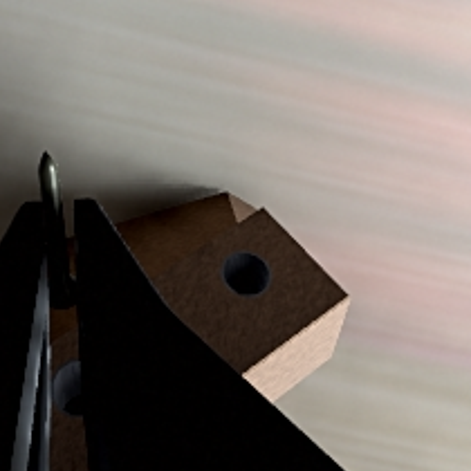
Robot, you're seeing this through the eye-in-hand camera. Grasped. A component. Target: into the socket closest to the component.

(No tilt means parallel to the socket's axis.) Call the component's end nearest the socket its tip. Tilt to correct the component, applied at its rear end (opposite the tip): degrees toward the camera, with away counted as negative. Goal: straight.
16°
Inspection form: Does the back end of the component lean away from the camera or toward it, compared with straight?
The back end leans 16° away from the camera.
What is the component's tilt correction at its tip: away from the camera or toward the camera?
The tip needs 16° away from the camera.
